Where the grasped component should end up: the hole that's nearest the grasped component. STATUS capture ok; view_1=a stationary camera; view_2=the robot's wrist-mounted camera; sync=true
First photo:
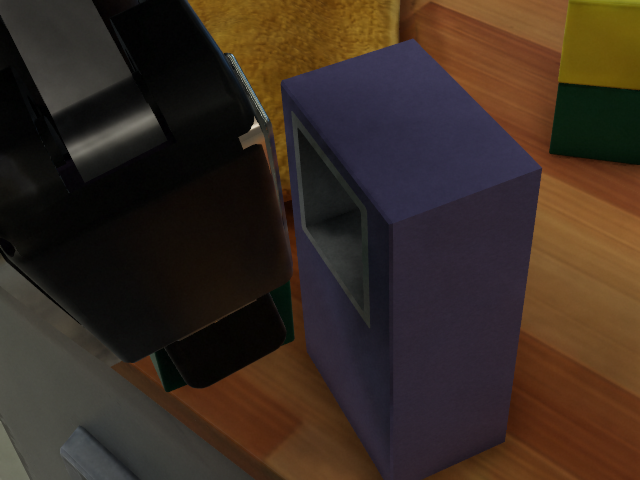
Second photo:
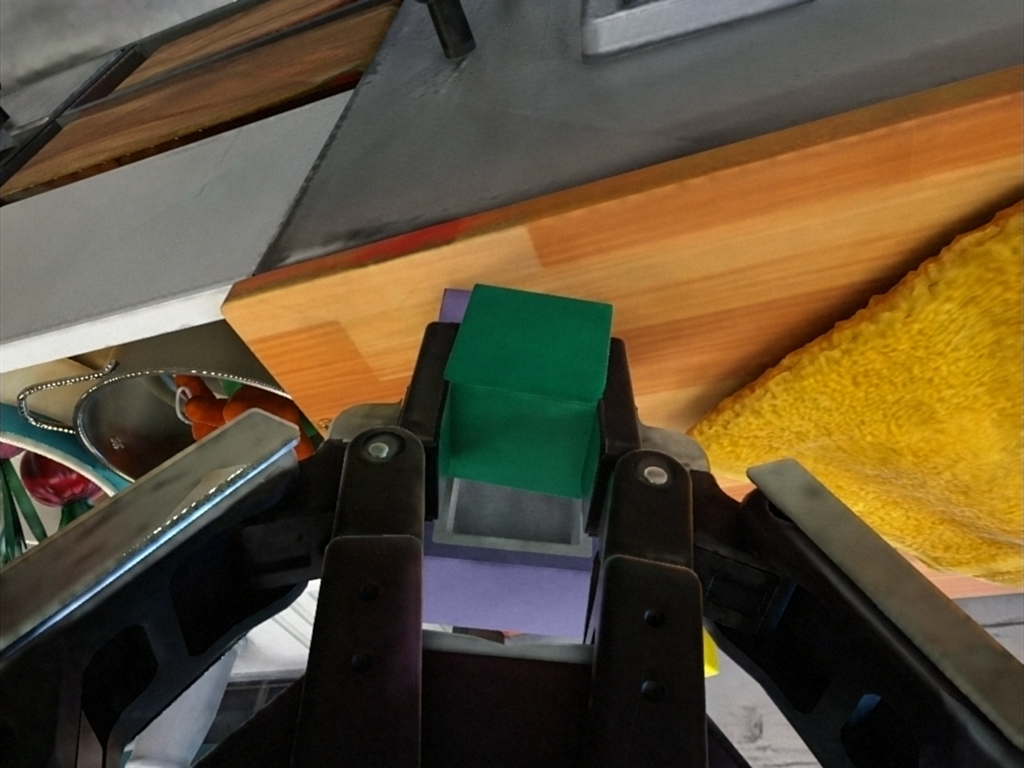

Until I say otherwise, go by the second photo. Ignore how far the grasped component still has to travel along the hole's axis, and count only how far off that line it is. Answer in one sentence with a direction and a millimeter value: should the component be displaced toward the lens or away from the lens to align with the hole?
It should be displaced 1.8 mm toward the lens.

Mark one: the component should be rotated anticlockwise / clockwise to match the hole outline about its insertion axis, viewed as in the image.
anticlockwise

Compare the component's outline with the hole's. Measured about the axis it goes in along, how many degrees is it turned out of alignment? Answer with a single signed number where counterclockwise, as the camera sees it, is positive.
-6 degrees
